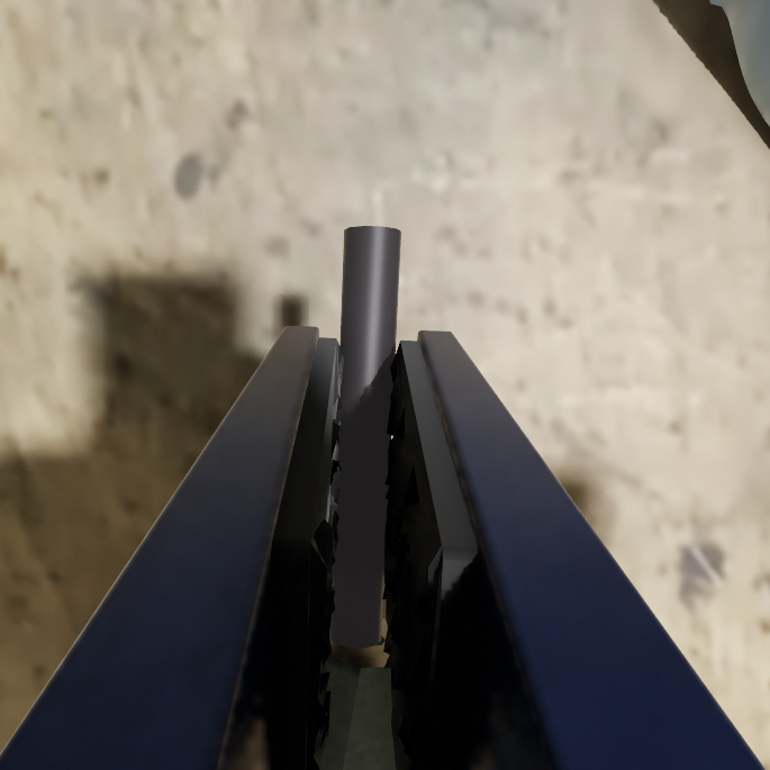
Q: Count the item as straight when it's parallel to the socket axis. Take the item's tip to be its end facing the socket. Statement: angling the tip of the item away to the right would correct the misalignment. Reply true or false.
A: false

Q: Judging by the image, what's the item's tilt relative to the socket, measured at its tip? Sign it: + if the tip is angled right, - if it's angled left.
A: 7°

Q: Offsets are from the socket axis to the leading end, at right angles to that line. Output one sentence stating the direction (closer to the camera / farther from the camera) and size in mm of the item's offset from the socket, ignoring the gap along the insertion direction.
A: The item is 5 mm closer to the camera.

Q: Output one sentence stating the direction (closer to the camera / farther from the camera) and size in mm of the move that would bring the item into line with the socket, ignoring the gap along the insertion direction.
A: Move it 5 mm farther from the camera.

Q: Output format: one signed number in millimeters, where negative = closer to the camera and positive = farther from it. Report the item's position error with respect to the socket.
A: -5
